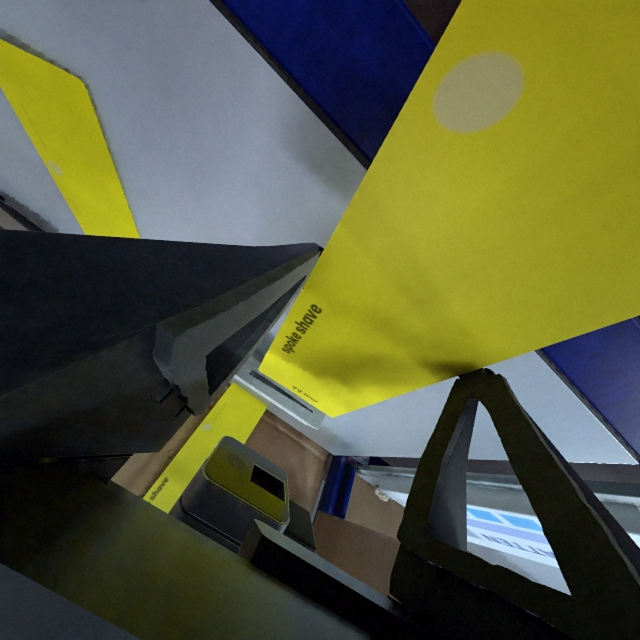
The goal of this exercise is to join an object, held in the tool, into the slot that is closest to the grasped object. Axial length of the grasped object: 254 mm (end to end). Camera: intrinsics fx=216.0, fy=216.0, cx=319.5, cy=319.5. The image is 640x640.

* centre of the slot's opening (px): (283, 391)
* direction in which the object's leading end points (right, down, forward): [-0.40, 0.49, 0.77]
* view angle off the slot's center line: 15.7°
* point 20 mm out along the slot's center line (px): (289, 392)
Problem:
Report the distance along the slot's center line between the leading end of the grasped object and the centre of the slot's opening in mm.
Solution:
Hard to tell from this far: roughly 28 to 52 mm. A closer look would settle it.
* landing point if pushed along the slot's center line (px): (282, 392)
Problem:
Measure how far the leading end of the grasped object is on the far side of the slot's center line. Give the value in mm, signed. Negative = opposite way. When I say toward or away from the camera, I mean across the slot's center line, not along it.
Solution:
-1.2
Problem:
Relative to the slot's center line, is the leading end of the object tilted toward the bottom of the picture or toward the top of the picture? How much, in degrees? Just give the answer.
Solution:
14.1° down
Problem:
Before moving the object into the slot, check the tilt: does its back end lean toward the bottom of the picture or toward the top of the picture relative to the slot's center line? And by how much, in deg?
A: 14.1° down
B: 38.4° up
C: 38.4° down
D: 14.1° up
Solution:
D
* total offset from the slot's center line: 1.5 mm
